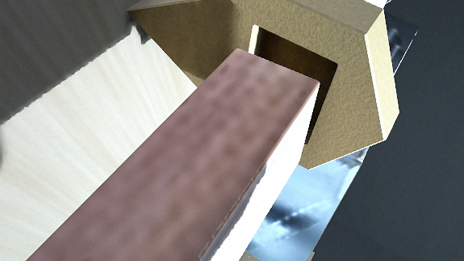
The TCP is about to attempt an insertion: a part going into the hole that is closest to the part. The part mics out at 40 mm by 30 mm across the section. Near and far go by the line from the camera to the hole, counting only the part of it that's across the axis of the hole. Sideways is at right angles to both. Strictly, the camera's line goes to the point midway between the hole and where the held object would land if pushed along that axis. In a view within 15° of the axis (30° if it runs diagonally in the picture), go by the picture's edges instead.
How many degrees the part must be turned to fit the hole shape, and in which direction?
4° clockwise
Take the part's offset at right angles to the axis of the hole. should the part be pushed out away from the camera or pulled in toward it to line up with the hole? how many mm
pulled in toward the camera, 5 mm
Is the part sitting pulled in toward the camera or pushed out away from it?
Pushed out away from the camera, 5 mm.
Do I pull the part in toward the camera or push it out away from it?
Pull it in toward the camera, 5 mm.
